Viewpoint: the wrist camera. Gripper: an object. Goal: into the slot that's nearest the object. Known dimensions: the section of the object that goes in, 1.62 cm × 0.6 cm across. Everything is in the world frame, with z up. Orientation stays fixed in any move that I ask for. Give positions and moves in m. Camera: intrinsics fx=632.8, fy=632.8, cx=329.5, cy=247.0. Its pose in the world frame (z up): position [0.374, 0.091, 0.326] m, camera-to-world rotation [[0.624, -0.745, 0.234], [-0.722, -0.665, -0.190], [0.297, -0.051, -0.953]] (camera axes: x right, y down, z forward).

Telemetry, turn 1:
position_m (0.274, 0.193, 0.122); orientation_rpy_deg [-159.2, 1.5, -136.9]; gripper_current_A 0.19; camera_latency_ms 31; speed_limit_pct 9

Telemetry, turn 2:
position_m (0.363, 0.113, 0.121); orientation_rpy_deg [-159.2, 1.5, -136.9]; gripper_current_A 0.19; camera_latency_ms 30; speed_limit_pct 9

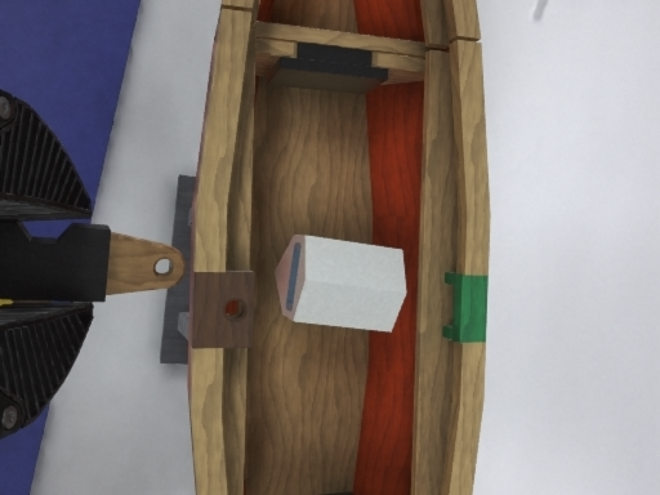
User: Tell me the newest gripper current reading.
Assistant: 0.19 A
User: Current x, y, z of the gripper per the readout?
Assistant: (0.363, 0.113, 0.121)
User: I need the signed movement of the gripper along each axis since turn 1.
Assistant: (0.089, -0.080, -0.001)
